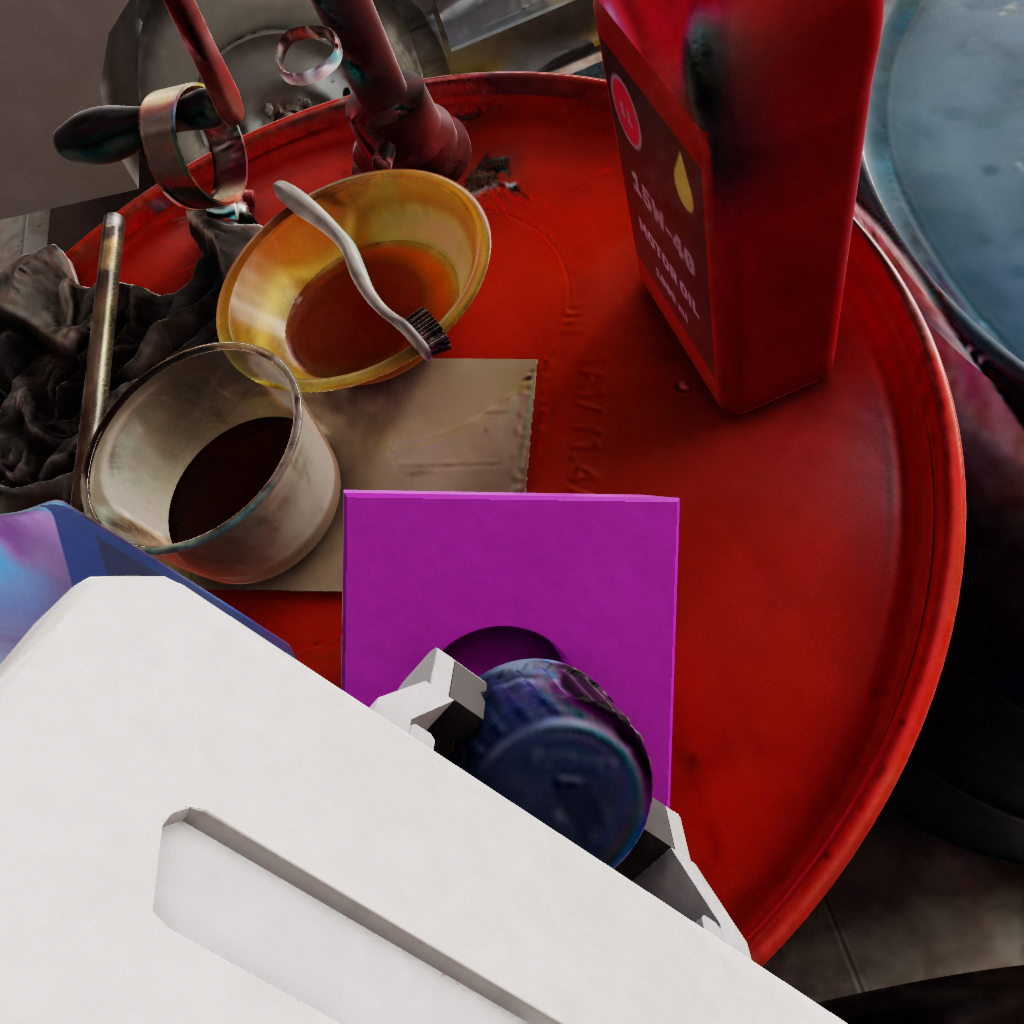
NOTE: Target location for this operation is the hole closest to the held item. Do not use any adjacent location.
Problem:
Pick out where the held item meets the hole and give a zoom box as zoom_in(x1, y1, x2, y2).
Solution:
zoom_in(340, 530, 670, 860)
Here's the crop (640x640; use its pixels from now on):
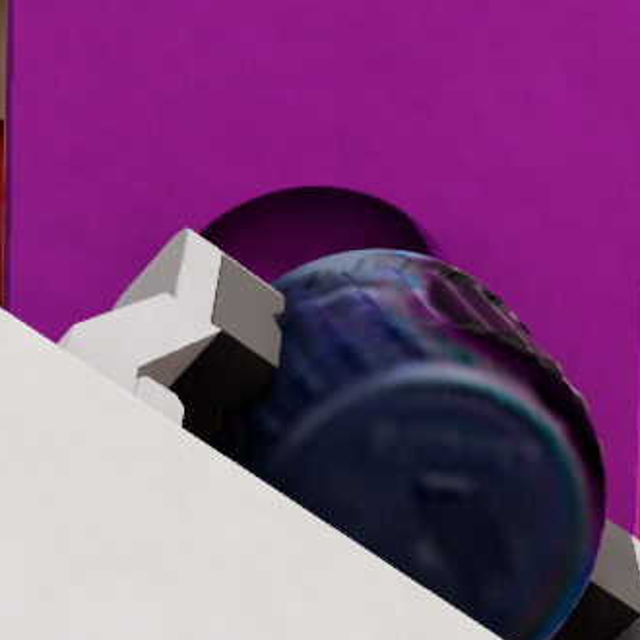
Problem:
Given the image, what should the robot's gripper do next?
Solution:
It's lined up and straight, so slide it straight in.
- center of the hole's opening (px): [310, 353]
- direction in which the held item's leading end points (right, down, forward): [-0.21, -0.07, 0.97]
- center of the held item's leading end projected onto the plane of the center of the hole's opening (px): [311, 351]
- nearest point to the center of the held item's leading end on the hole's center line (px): [365, 438]
